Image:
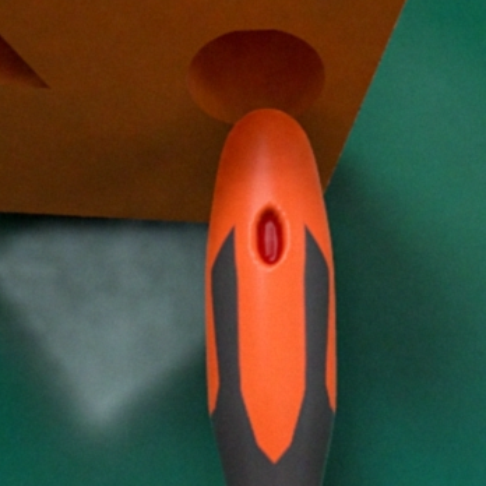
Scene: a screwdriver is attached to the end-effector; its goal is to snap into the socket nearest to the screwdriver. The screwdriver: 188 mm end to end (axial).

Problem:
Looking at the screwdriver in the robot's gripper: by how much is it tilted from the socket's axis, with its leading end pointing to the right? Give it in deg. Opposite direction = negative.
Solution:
+1
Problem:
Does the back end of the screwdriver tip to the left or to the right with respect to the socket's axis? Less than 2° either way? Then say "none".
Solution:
none
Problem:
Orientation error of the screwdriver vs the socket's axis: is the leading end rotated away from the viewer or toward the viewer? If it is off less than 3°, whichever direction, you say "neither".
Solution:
toward
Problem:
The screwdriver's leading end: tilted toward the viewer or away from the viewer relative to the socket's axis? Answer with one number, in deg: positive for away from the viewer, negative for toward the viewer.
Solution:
-9
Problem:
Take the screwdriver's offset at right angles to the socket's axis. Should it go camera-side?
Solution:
Yes.
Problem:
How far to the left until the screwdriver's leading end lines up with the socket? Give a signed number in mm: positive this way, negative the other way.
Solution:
+1.7
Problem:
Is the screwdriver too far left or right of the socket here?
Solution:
right
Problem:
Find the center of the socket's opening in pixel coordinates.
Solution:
(256, 81)
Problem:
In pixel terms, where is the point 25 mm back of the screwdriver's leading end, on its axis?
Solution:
(268, 231)
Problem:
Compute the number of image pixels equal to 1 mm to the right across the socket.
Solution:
5.1
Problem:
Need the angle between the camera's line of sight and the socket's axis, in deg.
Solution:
48°
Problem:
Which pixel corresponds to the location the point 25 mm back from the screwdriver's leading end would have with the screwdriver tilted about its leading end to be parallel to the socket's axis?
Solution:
(271, 222)
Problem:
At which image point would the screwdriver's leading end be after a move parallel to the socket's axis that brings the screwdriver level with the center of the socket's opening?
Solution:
(265, 98)
